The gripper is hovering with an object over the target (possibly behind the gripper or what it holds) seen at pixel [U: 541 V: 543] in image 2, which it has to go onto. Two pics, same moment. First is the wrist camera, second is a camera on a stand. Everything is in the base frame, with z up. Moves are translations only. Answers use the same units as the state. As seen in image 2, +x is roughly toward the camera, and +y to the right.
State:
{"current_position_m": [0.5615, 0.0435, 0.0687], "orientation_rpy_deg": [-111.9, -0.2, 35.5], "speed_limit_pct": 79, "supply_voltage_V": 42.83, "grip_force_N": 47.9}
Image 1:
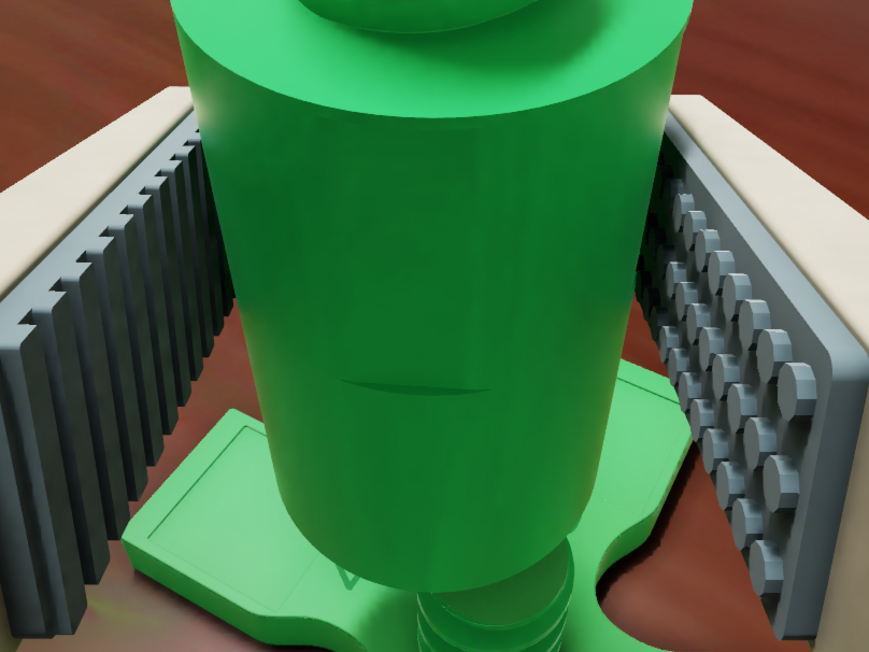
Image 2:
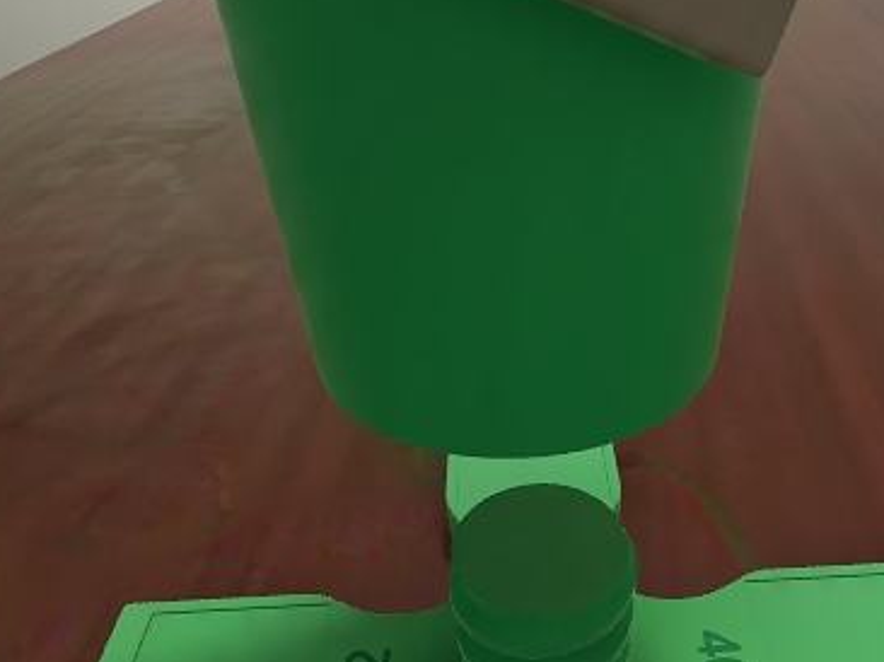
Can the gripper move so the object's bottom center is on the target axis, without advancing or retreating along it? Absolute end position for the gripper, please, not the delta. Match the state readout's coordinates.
[0.5700, 0.0461, 0.0687]
